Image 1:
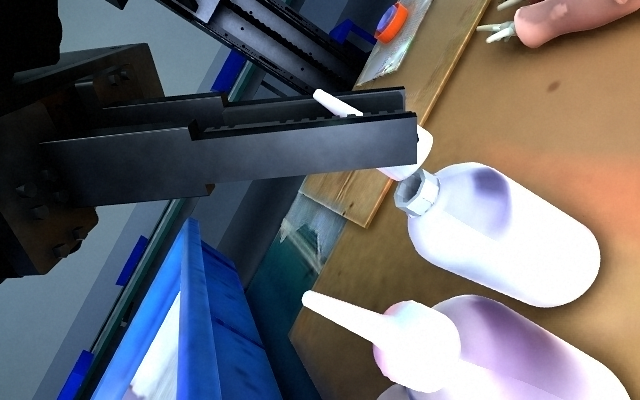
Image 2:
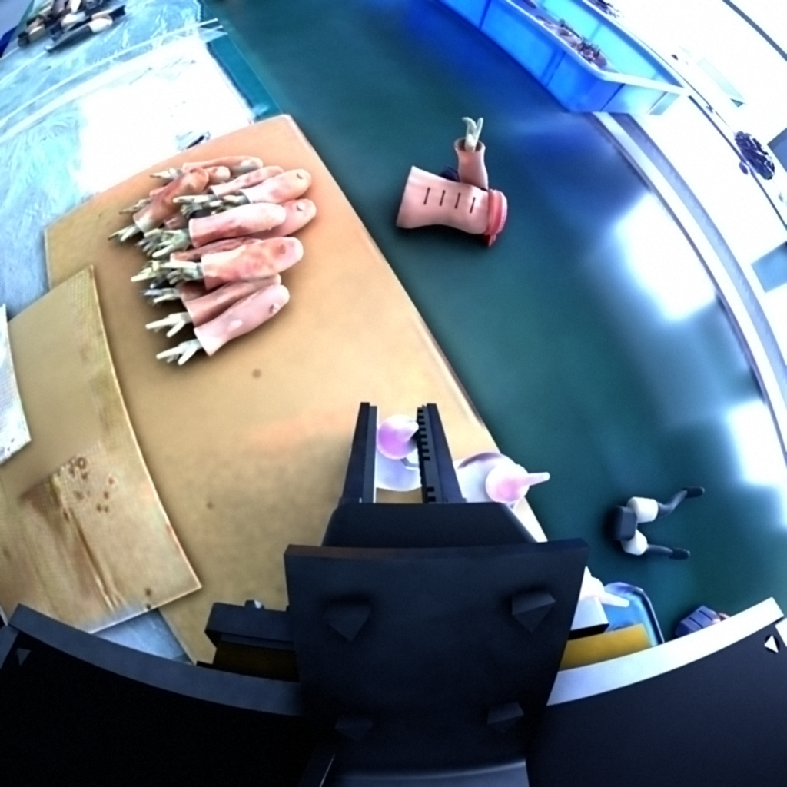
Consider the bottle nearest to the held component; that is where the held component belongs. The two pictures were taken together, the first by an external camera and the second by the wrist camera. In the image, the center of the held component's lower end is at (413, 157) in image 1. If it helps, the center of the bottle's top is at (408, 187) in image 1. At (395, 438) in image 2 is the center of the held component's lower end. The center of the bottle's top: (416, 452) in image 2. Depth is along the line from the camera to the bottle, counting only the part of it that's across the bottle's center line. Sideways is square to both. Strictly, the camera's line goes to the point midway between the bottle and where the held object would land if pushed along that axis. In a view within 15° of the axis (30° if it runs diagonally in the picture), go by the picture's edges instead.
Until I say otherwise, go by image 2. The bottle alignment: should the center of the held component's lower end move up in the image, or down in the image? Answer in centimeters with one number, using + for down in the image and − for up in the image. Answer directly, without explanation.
0.54
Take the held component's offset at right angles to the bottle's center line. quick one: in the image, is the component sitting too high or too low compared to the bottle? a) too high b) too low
a
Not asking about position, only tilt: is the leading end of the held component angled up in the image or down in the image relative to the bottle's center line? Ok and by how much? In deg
down, 1°
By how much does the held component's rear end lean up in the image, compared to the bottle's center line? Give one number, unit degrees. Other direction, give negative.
1
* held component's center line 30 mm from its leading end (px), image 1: (330, 101)
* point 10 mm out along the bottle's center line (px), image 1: (381, 170)
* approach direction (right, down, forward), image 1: [0.82, 0.44, 0.36]
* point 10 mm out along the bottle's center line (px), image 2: (421, 450)
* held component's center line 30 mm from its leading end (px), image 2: (409, 428)
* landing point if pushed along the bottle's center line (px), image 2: (395, 438)
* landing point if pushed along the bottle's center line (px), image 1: (414, 158)
